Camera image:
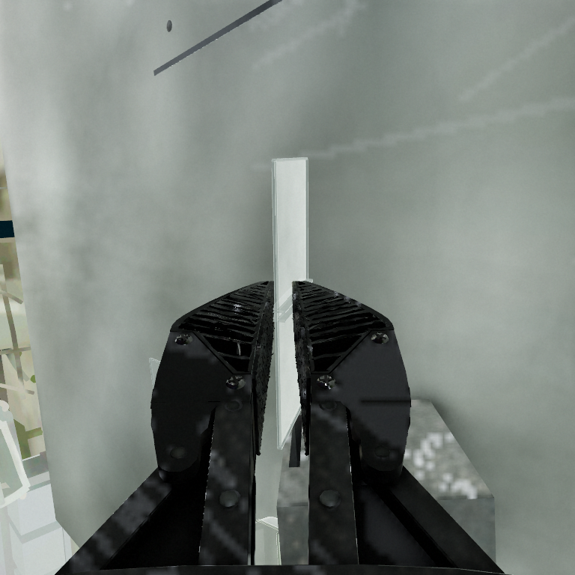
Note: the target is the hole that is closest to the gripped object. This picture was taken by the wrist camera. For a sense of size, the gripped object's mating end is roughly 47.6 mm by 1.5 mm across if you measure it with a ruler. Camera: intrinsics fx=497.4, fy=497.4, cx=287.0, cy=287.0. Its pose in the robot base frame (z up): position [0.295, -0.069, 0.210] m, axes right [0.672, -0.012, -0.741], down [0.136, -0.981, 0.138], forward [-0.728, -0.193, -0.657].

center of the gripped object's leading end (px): (294, 419)
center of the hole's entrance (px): (296, 438)
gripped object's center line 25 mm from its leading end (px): (293, 365)
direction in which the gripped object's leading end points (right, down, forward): [0.01, 0.97, 0.26]
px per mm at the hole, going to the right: 2.4
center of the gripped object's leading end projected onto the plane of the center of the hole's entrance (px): (295, 433)
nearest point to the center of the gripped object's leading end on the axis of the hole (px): (295, 424)
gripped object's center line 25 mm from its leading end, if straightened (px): (290, 362)
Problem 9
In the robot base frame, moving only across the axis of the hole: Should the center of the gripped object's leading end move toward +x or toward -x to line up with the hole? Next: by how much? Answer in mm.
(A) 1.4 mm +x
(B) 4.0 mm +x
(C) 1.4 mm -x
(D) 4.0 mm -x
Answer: B
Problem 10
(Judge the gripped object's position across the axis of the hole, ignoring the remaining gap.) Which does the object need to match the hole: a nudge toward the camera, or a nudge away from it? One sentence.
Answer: It needs a nudge toward the camera.
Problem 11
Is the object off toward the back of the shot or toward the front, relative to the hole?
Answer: Toward the back
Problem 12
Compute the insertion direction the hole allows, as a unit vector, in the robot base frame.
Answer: [0.09, -1.00, 0.00]
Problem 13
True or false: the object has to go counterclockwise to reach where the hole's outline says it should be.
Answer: True.
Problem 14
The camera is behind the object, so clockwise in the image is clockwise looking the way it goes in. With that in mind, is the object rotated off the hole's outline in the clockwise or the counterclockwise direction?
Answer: It's rotated off in the clockwise direction.
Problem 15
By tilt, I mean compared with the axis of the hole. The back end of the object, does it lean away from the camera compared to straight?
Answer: No
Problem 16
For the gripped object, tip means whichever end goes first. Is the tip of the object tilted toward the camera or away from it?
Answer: away
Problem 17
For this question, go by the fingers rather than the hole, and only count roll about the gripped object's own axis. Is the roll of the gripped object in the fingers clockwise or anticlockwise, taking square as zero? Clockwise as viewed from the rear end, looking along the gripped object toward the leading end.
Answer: clockwise
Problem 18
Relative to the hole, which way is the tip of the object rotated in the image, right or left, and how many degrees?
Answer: Left, 3.4 degrees
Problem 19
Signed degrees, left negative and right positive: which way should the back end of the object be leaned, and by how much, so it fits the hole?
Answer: -3.4°
